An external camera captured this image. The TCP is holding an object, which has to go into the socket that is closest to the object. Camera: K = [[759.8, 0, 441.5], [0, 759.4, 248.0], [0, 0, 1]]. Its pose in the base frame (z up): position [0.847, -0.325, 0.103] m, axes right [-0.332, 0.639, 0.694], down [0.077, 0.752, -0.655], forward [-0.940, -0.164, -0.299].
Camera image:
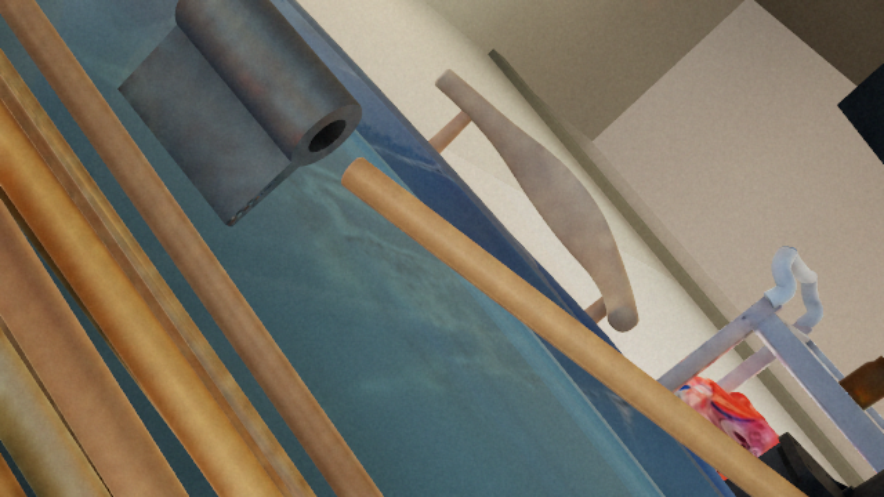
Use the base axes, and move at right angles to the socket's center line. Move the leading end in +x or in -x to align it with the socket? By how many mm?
+x, 3 mm

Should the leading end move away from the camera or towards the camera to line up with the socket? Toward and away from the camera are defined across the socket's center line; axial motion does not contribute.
Towards

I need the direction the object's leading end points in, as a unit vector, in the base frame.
[0.11, -0.98, -0.19]

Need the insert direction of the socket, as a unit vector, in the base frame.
[0.00, -1.00, 0.00]

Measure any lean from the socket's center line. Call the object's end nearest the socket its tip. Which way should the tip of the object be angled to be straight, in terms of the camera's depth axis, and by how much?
Away from the camera, 2.7°

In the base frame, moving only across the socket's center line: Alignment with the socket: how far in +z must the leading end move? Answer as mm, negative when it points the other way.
2

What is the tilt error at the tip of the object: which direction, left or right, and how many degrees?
Left, 12.3°

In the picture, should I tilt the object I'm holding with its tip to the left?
No

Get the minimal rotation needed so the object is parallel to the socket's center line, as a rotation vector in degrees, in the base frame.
[-11, 0, -6]
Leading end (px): (351, 170)
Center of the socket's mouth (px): (327, 136)
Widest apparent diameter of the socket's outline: 47 px
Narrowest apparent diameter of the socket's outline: 17 px
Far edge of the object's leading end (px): (353, 173)
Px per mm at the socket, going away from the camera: 1.8
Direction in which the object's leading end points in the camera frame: [-0.79, -0.60, 0.11]
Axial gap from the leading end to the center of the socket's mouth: 8 mm
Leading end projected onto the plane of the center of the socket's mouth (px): (328, 143)
